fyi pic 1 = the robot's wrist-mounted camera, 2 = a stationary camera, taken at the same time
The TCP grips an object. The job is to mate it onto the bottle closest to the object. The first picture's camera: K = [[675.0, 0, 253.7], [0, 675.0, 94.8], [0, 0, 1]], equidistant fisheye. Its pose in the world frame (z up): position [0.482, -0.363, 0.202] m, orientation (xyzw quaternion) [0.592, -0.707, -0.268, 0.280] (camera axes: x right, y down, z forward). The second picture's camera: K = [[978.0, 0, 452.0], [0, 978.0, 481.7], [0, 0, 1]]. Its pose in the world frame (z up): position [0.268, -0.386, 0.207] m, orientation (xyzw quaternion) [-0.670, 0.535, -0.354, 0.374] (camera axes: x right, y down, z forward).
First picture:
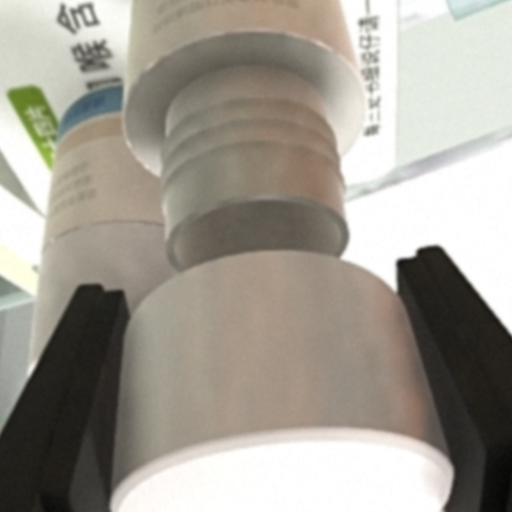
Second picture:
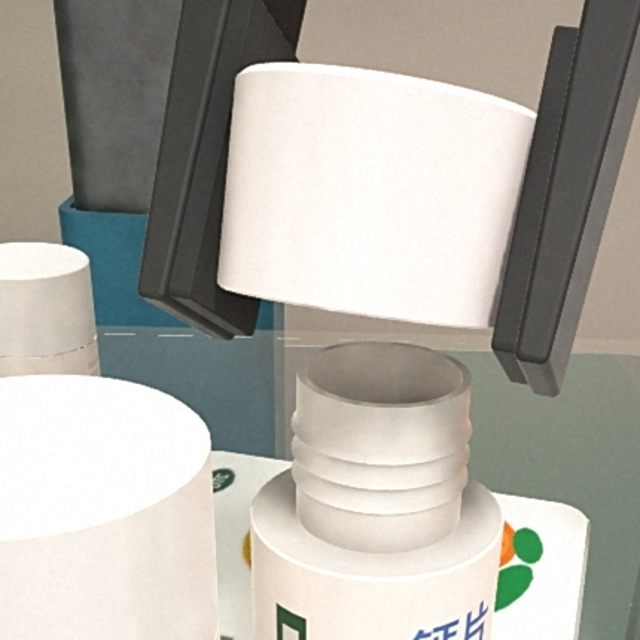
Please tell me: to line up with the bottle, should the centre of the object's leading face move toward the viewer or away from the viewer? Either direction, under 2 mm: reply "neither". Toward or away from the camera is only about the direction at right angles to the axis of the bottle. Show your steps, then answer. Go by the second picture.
The second picture: leading end at (369, 305), bottle at (384, 371)
The first picture: leading end at (268, 351), bottle at (258, 248)
Let g be the gap along the axis, d the offset away from the second picture's camera, and s the offset to the right in the second picture
s ≈ -2.6 mm
In the second picture it looks 8.8 mm out along the axis: 0.93 g + 0.37 d = 8.8
In the first picture it looks 14.9 mm out along the axis: 0.85 g - 0.5 d - 0.17 s = 14.9
Solving: g = 12.5 mm, d = -7.7 mm
=> away
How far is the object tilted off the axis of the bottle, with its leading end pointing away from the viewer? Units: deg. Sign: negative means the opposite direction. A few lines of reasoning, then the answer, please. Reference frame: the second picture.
If it were straight, the object would be seen about 72° from end-on
It's seen about 87° from end-on
Its tail end leans 87 - 72 = 15° away from the viewer, so its leading end points toward the viewer
=> -15
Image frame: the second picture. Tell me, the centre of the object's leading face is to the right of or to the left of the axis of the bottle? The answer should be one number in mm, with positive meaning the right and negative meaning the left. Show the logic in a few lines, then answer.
Leading end at (369, 305), bottle at (384, 371)
Gap along the axis ≈ 12.5 mm
Pushed straight on, it lands at (366, 391)
Its miss has a component of 18.0 px to the left
Scale that way ≈ 6.91 px/mm
Offset = 18.0 / 6.91 = 2.6 mm
=> -2.6
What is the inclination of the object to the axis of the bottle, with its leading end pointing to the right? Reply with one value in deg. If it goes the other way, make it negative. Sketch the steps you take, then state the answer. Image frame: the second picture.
Leading end at (369, 305)
20 mm back along its center line: (388, 152)
If it were straight, that would be at (374, 152)
The difference has a component of 13.7 px to the right
At about 7.81 px/mm, that's 13.7 / 7.81 = 1.8 mm
Its tail end leans asin(1.8 / 20) = 5° that way, so its leading end points to the left
=> -5
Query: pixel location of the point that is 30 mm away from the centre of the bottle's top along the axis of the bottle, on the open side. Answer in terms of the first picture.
(278, 456)
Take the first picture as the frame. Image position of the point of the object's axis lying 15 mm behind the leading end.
(277, 441)
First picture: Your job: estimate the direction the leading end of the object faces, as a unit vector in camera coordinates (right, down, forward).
[-0.06, -0.50, 0.87]
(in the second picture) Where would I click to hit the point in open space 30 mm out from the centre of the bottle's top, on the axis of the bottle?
(394, 163)
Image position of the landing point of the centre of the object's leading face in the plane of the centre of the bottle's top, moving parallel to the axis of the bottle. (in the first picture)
(260, 275)
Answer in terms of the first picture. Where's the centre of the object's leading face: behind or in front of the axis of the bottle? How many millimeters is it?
behind, 8.1 mm
